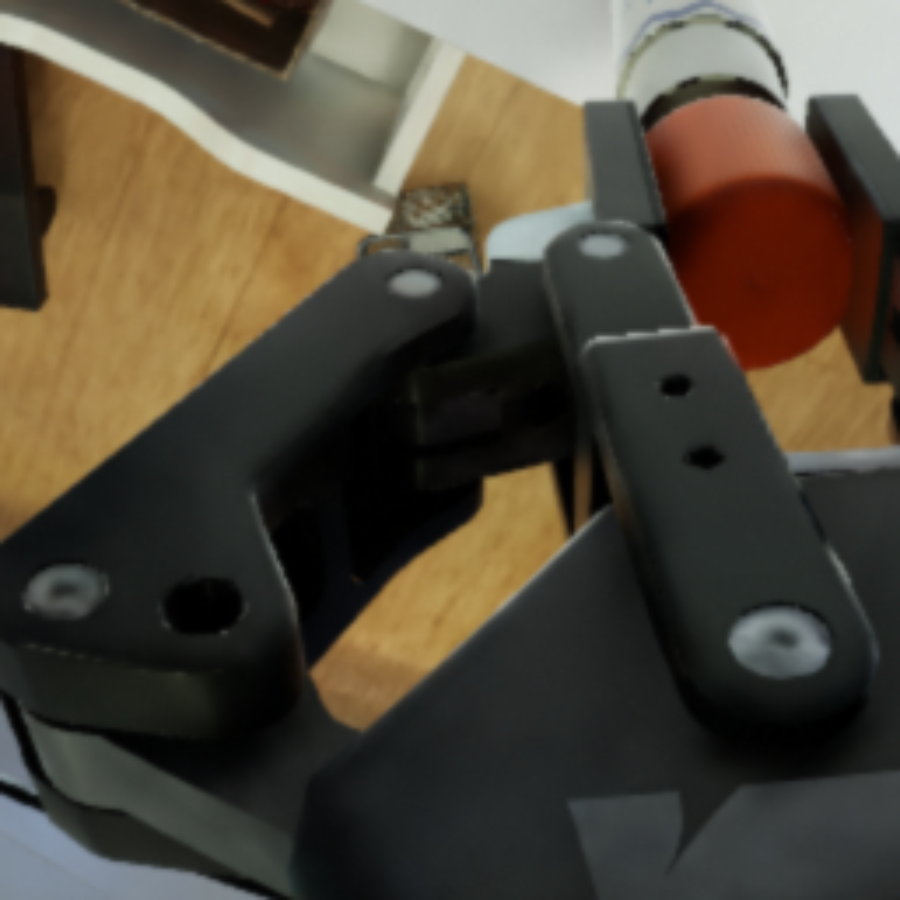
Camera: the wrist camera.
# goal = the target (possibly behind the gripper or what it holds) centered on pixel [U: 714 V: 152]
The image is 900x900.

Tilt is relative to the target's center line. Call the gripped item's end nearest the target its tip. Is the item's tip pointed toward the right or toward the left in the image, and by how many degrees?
Toward the left, 4.5°
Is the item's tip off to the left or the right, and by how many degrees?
The left, 4.5°
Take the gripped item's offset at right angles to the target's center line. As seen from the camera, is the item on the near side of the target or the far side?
far
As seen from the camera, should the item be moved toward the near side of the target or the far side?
near
